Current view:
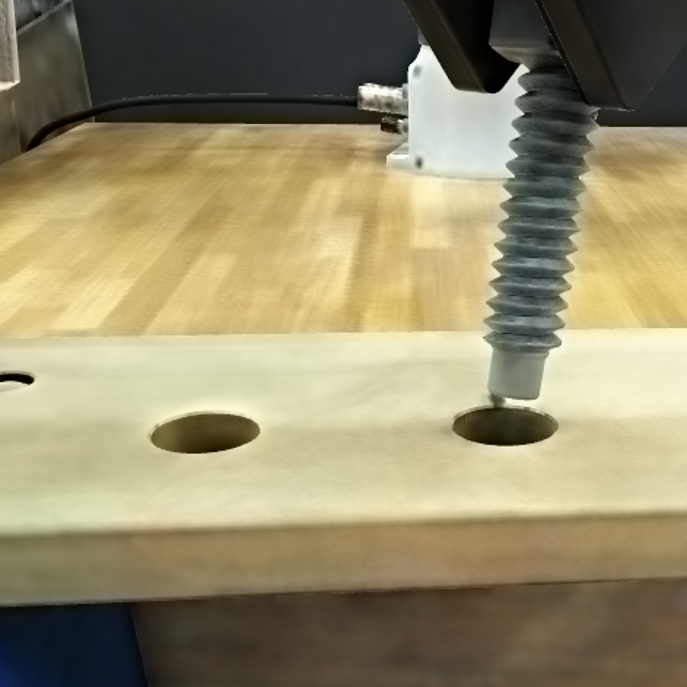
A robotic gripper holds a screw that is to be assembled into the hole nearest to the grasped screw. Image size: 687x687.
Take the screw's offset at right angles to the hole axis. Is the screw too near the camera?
No

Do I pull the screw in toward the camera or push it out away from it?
Pull it in toward the camera, 1.4 mm.

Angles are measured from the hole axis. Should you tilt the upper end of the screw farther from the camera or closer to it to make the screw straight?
closer

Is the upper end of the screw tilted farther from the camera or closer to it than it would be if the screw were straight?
farther

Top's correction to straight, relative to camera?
12° toward the camera.

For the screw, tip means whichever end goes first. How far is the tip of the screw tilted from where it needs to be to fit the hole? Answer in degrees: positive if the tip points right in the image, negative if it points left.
-8°

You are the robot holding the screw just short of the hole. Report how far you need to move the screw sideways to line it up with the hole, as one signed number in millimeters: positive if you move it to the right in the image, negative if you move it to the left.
-1.1 mm

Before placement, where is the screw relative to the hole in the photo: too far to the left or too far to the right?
It's too far to the right.
